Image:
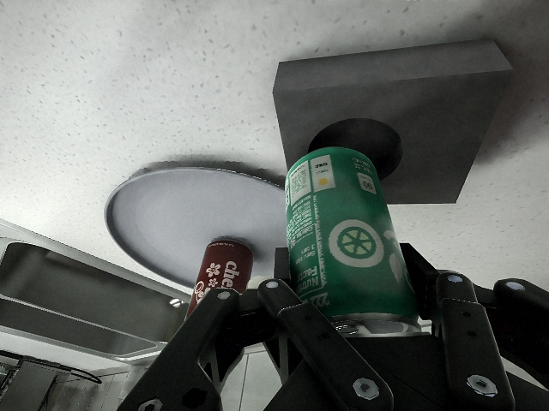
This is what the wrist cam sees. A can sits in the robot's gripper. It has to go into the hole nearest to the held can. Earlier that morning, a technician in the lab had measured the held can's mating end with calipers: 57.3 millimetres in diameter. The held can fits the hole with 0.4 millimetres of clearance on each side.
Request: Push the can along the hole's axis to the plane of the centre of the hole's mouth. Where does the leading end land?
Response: (328, 168)
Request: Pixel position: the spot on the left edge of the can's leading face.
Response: (292, 178)
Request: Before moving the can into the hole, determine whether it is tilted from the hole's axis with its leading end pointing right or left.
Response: left
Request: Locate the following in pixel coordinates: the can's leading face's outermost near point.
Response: (326, 145)
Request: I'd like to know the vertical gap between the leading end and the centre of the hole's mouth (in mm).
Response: 5.0
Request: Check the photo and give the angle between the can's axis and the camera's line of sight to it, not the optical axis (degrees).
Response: 45
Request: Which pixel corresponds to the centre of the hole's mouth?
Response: (353, 156)
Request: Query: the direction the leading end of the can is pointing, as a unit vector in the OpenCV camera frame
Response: [0.00, -0.76, 0.65]
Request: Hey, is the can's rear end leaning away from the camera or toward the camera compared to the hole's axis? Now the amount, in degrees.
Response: 1° toward
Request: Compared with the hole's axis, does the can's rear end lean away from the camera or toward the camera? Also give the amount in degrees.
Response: 1° toward
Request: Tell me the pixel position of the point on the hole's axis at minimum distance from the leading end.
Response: (353, 162)
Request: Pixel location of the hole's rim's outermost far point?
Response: (352, 187)
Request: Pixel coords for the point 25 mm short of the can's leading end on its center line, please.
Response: (333, 202)
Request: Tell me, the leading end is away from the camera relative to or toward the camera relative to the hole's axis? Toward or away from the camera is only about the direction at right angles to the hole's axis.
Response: away
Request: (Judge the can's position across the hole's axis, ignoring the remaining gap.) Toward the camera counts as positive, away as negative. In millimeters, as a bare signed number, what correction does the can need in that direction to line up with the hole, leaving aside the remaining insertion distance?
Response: 9.2
